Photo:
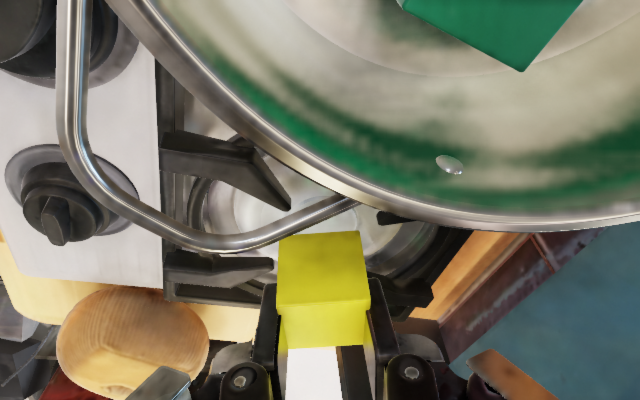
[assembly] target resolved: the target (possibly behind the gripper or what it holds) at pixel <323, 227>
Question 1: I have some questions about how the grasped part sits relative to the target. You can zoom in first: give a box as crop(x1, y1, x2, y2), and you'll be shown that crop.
crop(180, 120, 420, 360)
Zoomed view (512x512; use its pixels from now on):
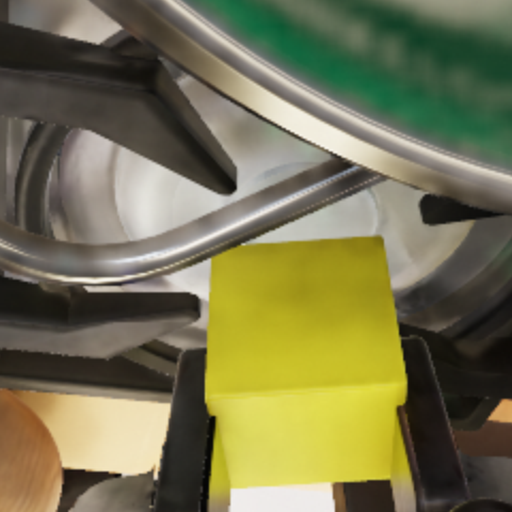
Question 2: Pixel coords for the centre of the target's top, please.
(305, 228)
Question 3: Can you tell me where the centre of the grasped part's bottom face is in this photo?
(300, 292)
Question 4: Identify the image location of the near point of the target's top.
(301, 176)
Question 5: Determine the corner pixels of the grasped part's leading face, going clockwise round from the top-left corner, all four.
(210, 244), (383, 233), (379, 334), (229, 344)
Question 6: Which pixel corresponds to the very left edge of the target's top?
(234, 234)
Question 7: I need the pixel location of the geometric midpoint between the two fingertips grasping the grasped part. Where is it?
(306, 378)
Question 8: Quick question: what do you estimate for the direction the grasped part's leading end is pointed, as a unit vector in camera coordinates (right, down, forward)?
[-0.05, -0.69, 0.73]
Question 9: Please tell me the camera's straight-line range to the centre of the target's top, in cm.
16.9 cm
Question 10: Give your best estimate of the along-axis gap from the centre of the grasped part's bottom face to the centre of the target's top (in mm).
22.2 mm
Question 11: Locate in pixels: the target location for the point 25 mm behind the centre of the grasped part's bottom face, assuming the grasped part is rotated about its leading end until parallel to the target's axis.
(310, 416)
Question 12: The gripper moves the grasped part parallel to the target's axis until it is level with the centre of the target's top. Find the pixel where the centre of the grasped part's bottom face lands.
(293, 205)
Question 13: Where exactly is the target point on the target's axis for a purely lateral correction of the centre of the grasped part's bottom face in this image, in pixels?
(313, 315)
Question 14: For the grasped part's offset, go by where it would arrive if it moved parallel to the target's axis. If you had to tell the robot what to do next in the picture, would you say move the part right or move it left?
I'd say move it right.
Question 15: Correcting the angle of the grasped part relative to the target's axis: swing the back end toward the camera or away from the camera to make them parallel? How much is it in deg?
toward, 1 degree
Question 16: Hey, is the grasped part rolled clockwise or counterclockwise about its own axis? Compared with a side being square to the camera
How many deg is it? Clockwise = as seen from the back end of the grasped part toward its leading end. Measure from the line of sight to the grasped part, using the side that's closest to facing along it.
0 degrees
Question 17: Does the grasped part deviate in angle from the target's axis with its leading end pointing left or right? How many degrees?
right, 1 degree
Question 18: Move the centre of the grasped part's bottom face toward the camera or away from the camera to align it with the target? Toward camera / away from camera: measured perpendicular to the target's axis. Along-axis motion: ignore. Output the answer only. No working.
away
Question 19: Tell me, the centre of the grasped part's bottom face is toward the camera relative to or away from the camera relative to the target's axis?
toward
